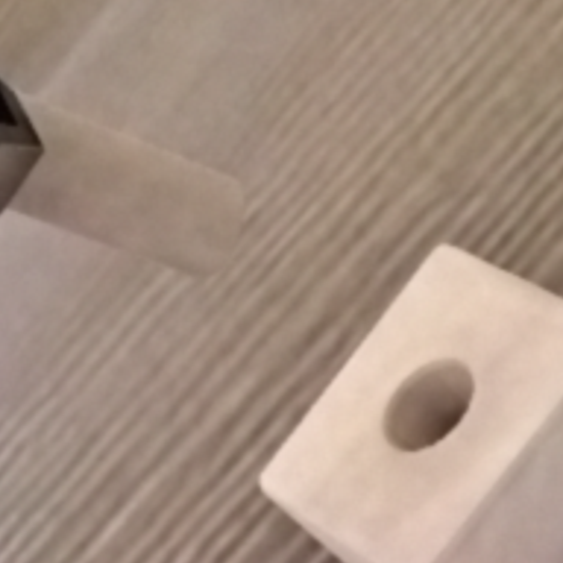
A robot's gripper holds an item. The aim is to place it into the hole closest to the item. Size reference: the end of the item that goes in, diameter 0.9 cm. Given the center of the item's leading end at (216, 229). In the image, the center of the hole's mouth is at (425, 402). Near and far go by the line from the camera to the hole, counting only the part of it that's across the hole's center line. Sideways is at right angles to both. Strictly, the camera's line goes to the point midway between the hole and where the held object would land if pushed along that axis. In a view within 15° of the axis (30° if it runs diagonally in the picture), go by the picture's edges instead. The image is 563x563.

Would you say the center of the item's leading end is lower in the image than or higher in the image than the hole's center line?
Lower

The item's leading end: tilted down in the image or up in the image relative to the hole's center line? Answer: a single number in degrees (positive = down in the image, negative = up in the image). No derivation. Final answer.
-20

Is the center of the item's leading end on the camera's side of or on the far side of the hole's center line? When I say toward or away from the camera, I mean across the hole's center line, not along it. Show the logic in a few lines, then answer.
Leading end at (216, 229), hole at (425, 402)
Gap along the axis ≈ 32.0 mm
Pushed straight in, it lands at (426, 433)
Its miss has a component of 21.5 px towards the camera
Scale that way ≈ 6.82 px/mm
Offset = 21.5 / 6.82 = 3.2 mm
Final answer: Camera's side

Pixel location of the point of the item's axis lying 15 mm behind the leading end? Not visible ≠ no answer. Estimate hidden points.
(63, 170)

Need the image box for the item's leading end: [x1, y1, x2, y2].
[186, 178, 246, 280]

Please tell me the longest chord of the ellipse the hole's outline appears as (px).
107 px

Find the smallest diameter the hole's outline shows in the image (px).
67 px

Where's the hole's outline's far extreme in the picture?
(401, 379)

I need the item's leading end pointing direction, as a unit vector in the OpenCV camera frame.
[0.81, 0.21, 0.56]

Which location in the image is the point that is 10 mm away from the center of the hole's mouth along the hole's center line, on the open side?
(364, 342)

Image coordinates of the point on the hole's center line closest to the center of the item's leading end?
(217, 197)
